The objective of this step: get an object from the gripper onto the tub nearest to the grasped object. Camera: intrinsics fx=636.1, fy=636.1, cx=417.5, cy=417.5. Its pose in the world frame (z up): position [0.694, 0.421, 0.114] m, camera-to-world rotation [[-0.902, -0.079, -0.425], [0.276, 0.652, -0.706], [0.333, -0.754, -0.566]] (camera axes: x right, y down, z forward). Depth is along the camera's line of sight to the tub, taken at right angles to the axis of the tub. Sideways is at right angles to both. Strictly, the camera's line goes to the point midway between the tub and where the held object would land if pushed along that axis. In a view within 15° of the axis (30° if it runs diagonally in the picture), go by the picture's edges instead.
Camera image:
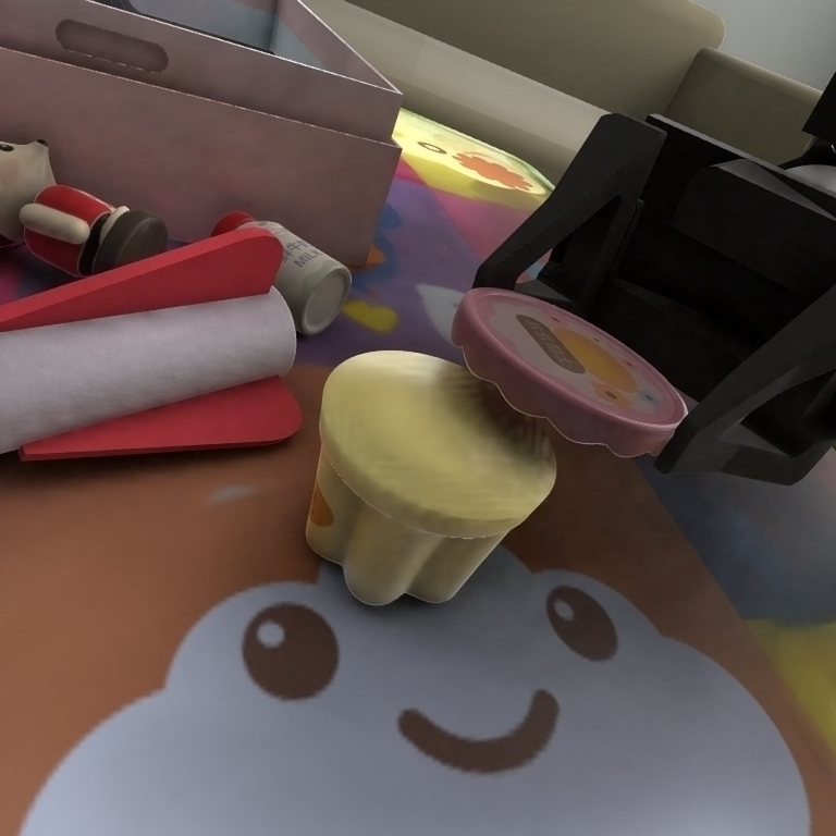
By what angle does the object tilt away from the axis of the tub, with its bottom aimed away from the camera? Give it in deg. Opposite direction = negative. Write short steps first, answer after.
Bottom at (558, 380)
10 mm back along its center line: (580, 344)
If it were straight, that would be at (578, 345)
The difference has a component of 1.9 px farther from the camera
At about 1.73 px/mm, that's 1.9 / 1.73 = 1.1 mm
Its top leans asin(1.1 / 10) = 6° that way, so its bottom points closer to the camera
Answer: -6
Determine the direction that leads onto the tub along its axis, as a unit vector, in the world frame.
[0.00, 0.00, -1.00]
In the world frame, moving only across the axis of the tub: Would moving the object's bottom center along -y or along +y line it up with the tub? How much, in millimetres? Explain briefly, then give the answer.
Move right ≈ -17.9 mm, along [-0.78, 0.62, 0.00]
Move farther from the camera ≈ -27.7 mm, along [-0.62, -0.78, 0.00]
y: -17.9 × 0.62 + -27.7 × -0.78 = 10.5 mm
Answer: +y, 10.5 mm
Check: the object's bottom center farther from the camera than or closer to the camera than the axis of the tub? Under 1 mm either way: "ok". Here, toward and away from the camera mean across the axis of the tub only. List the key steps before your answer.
Bottom at (558, 380), tub at (443, 423)
Gap along the axis ≈ 7.4 mm
Pushed straight on, it lands at (544, 404)
Its miss has a component of 63.2 px farther from the camera
Scale that way ≈ 2.28 px/mm
Offset = 63.2 / 2.28 = 27.7 mm
Answer: farther
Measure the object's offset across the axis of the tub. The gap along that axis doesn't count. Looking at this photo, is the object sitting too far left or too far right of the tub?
It's sitting too far right.
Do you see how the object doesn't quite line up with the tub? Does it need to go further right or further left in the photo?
It needs to go further left.
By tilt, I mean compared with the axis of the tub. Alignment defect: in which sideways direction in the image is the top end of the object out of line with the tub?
Right
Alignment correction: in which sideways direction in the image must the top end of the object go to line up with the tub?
Left
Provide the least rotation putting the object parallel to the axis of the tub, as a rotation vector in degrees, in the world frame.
[-4, 6, 0]
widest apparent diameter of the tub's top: 250 px
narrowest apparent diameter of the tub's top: 141 px
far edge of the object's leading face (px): (569, 346)
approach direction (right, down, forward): [-0.33, 0.75, 0.57]
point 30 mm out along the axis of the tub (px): (501, 300)
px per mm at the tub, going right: 4.8
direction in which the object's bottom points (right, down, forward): [-0.40, 0.78, 0.48]
